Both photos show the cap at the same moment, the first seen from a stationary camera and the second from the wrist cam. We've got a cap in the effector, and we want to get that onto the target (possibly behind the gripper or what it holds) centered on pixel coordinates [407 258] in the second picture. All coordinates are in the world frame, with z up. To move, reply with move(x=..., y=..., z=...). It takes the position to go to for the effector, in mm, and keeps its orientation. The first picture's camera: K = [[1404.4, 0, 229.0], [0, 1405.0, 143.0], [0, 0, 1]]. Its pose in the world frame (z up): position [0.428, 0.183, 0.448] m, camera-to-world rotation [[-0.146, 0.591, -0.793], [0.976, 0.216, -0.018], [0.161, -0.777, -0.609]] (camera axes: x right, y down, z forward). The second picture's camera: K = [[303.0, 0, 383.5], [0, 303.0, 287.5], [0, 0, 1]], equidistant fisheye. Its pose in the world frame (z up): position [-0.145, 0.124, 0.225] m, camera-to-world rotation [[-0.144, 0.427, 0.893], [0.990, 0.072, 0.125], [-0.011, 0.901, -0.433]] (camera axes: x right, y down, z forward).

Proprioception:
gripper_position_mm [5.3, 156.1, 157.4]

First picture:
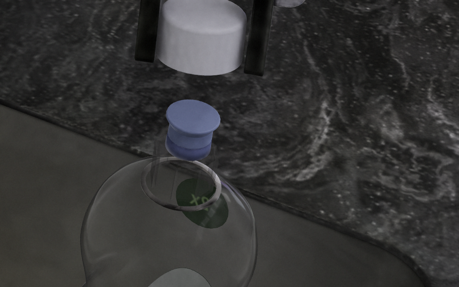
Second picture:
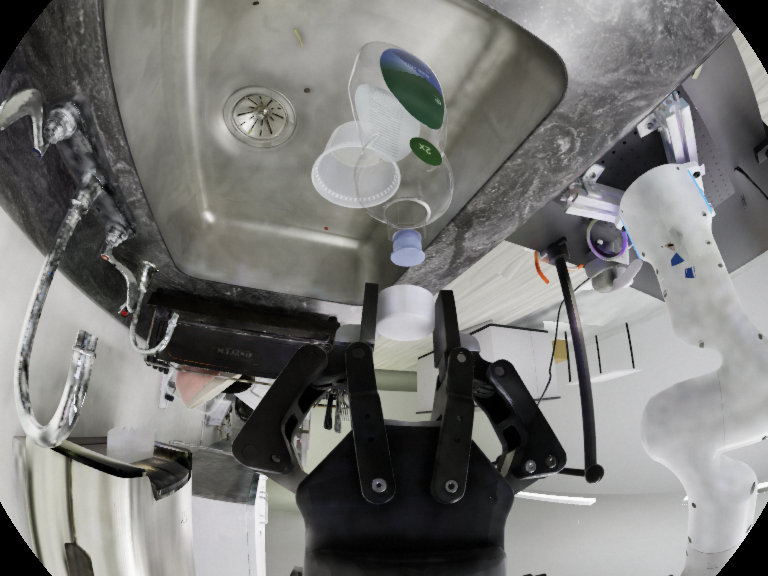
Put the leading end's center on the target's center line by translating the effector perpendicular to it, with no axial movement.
move(x=5.2, y=158.1, z=157.4)
